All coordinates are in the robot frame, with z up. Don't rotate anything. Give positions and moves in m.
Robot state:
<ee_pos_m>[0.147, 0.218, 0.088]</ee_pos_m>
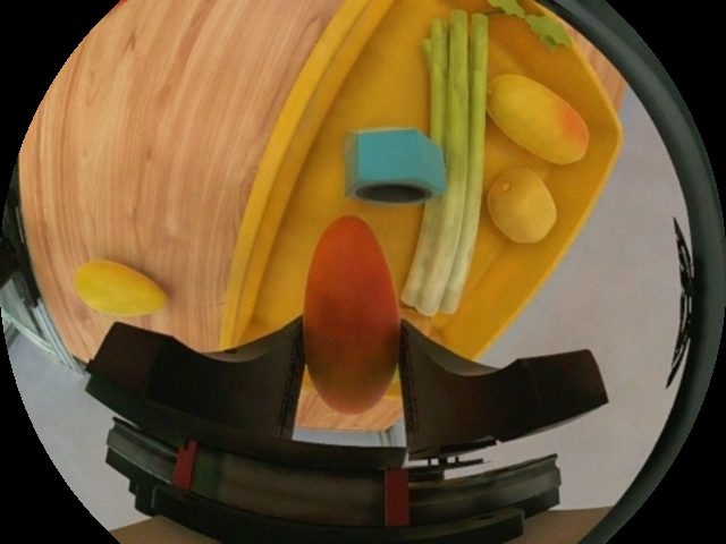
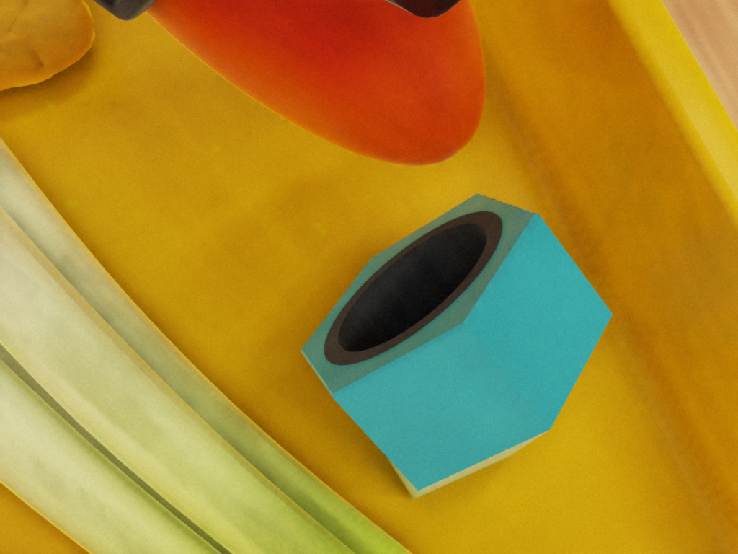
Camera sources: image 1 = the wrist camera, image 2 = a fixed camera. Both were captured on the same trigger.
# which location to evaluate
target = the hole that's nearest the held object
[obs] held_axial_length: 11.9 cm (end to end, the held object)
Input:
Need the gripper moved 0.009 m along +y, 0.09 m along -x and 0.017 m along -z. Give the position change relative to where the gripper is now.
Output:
[-0.090, 0.009, -0.017]
